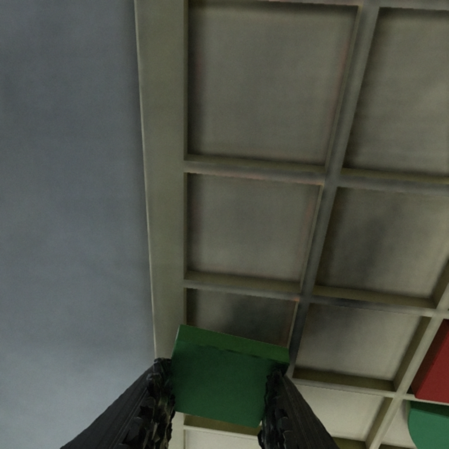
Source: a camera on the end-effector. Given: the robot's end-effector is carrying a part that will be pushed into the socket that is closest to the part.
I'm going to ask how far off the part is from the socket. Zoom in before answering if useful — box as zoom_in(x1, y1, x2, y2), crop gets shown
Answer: zoom_in(90, 179, 360, 449)
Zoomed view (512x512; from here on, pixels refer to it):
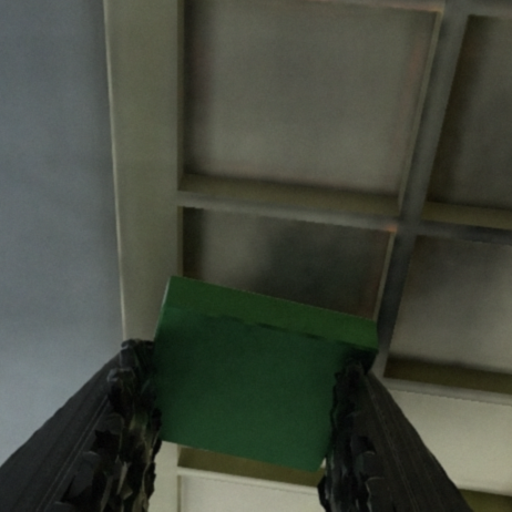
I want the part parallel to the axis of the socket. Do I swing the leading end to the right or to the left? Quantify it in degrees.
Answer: 3 degrees right
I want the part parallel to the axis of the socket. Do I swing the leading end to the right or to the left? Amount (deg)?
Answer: 3 degrees right
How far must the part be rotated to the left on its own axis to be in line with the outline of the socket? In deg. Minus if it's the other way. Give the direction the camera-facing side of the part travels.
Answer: 11
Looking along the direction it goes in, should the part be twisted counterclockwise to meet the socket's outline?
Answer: Yes.
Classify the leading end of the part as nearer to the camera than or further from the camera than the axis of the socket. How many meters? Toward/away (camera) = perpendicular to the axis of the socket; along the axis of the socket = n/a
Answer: 0.0056 m further
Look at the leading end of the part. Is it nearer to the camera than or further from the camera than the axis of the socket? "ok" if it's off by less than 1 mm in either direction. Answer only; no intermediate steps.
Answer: Further
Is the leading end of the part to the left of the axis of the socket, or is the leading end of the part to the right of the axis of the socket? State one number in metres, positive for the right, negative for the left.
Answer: -0.0023
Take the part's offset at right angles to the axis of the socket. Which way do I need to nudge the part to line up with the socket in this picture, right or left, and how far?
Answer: Right, 2.3 mm
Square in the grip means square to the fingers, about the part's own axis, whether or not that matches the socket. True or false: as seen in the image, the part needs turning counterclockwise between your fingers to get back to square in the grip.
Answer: True
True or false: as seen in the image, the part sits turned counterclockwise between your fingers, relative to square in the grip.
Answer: False
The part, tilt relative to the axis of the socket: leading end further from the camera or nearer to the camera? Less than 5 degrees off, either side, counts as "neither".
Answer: neither
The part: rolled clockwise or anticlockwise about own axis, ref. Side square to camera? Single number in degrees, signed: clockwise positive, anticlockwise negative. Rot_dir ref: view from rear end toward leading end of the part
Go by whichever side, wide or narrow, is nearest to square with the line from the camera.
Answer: 10
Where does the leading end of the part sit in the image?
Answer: (249, 363)
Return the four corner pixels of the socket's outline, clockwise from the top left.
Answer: (175, 203), (397, 231), (366, 376), (176, 349)
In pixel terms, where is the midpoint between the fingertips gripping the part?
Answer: (244, 387)
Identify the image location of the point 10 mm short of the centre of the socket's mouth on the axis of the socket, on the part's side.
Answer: (268, 357)
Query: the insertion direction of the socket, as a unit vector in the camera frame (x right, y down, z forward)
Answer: [0.13, -0.51, 0.85]
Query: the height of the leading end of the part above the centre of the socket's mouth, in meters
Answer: 0.0070
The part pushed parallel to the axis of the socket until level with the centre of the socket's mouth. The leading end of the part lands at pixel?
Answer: (256, 320)
